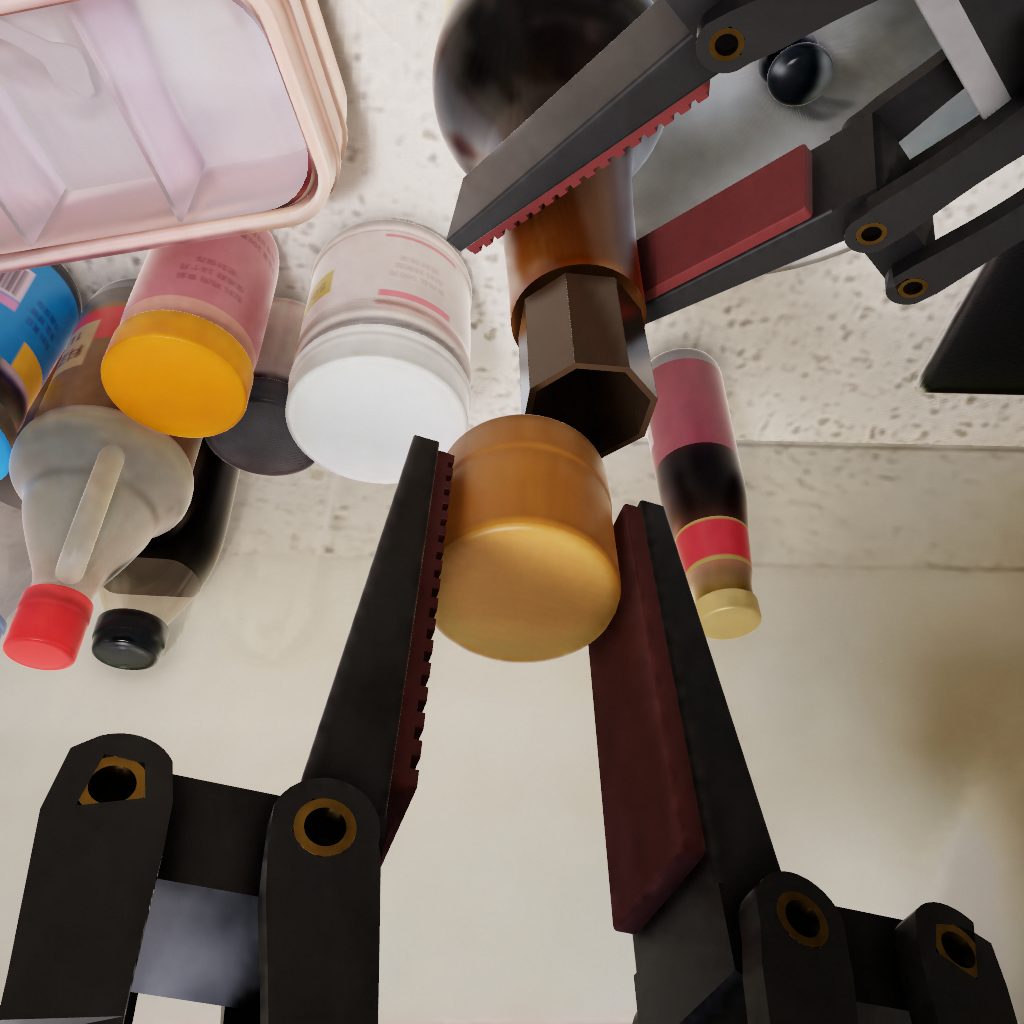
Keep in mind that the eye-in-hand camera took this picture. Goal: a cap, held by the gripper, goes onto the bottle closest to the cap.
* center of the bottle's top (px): (588, 414)
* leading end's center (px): (522, 484)
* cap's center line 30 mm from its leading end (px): (520, 590)
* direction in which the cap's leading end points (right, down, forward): [0.02, -0.63, 0.78]
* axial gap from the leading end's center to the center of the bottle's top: 16.2 mm
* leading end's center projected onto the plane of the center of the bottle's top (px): (520, 424)
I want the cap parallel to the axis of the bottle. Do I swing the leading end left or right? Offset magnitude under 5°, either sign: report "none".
none
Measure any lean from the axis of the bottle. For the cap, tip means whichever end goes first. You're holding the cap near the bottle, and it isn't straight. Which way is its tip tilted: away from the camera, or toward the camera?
away
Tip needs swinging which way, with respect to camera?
Toward the camera.
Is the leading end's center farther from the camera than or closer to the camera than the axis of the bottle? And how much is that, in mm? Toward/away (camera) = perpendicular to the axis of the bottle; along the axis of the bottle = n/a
farther, 1.6 mm
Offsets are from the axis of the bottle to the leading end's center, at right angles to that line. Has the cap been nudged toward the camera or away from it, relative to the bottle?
Away from it
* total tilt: 13°
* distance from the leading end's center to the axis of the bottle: 14.3 mm
